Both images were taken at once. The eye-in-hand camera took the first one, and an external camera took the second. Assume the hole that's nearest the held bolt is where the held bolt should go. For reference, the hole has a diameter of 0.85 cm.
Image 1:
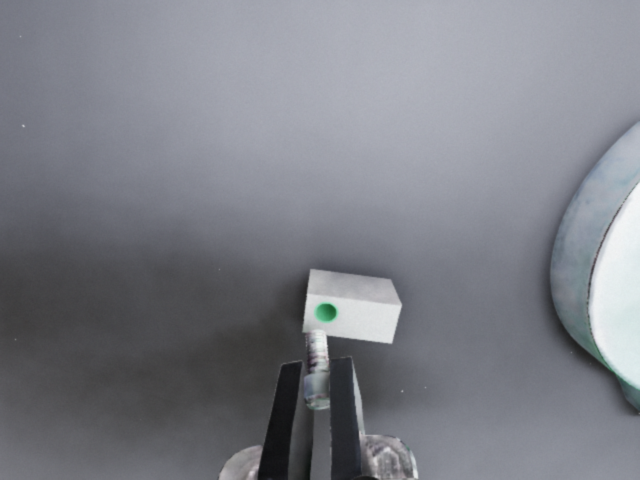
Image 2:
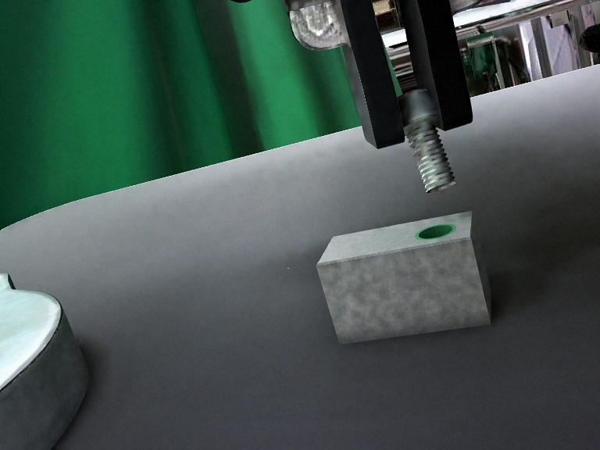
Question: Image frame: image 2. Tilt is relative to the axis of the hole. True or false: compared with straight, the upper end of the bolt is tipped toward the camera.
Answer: False

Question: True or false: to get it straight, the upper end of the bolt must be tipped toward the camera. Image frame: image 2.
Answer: True

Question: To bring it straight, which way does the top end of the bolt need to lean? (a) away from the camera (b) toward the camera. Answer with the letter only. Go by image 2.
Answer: b

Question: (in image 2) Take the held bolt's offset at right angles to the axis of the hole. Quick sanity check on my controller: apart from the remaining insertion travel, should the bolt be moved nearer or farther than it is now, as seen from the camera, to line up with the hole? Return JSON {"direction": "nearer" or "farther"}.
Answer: {"direction": "nearer"}

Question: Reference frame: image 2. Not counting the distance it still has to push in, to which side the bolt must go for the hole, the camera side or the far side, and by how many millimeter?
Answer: To the camera side, 3 mm.

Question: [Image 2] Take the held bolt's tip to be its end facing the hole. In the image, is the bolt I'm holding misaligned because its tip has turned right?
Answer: Yes

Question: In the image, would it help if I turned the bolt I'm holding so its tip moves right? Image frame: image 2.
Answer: No

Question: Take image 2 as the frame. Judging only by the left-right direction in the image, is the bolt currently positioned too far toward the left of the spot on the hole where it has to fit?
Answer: No
